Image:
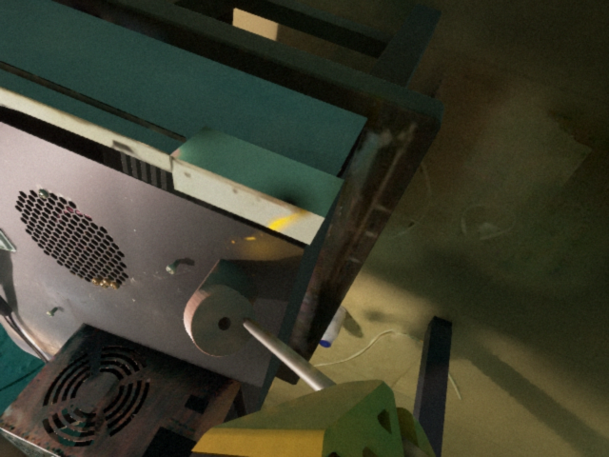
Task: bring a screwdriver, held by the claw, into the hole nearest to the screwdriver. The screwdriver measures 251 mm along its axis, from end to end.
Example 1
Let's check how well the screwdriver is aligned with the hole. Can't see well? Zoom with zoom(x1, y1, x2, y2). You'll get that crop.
zoom(170, 270, 270, 370)
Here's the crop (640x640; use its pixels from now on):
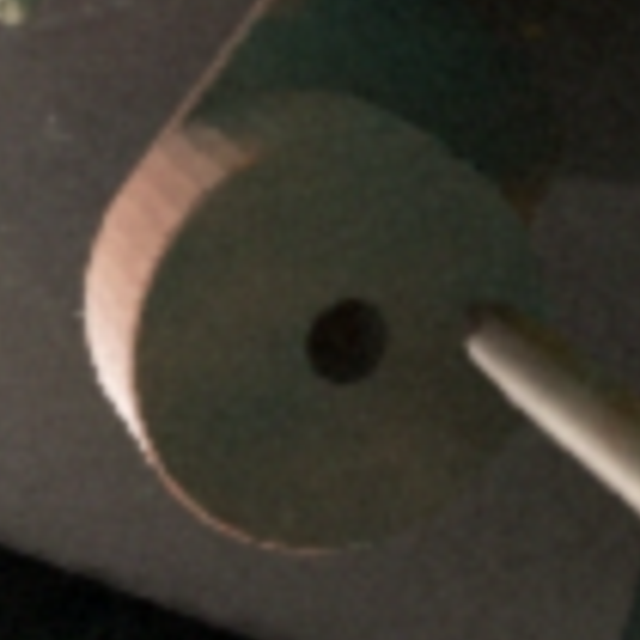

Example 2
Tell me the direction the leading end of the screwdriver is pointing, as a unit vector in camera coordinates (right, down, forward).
[-0.44, -0.05, 0.89]

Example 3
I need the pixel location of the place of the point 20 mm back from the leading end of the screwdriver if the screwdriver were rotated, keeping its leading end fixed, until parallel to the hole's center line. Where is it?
[564, 385]

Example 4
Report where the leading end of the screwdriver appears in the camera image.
[470, 312]

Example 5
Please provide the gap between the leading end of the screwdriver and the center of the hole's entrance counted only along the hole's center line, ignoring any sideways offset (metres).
0.0020

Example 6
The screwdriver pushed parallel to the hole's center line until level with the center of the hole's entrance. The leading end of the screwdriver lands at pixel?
[461, 305]

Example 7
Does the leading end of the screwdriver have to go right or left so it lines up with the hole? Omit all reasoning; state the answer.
left

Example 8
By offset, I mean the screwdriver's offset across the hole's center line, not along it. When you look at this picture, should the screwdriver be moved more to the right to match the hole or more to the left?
left

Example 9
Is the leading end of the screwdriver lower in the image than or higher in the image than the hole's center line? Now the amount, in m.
0.0016 m higher

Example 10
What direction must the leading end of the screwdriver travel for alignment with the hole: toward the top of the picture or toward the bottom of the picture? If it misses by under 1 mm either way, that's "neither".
down

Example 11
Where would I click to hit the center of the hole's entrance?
[347, 341]
